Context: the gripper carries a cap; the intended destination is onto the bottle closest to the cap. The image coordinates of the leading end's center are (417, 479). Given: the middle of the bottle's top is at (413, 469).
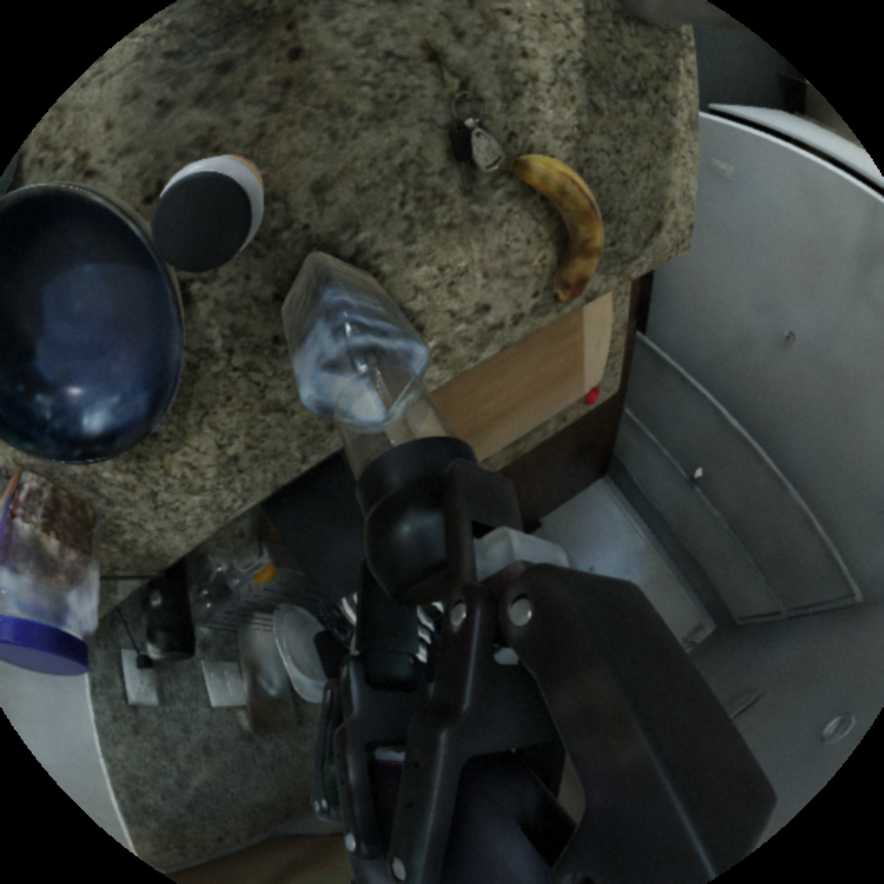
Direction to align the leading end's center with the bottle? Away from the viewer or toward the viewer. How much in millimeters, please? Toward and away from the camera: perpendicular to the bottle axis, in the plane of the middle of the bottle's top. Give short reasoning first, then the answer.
Leading end at (417, 479), bottle at (413, 469)
Gap along the axis ≈ 6.2 mm
Pushed straight on, it lands at (411, 467)
Its miss has a component of 3.3 px toward the viewer
Scale that way ≈ 1.41 px/mm
Offset = 3.3 / 1.41 = 2.3 mm
Answer: 2.3 mm away
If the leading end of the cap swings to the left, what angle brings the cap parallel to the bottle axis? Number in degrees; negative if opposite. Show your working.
Leading end at (417, 479)
30 mm back along its center line: (445, 549)
If it were straight, that would be at (452, 546)
The difference has a component of 8.1 px to the left
At about 2.97 px/mm, that's 8.1 / 2.97 = 2.7 mm
Its back end leans asin(2.7 / 30) = 5° that way, so its leading end points to the right
Answer: 5
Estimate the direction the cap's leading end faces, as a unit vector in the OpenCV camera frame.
[-0.34, -0.73, 0.59]
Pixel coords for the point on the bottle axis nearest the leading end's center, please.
(419, 481)
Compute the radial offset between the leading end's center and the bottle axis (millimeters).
2.4
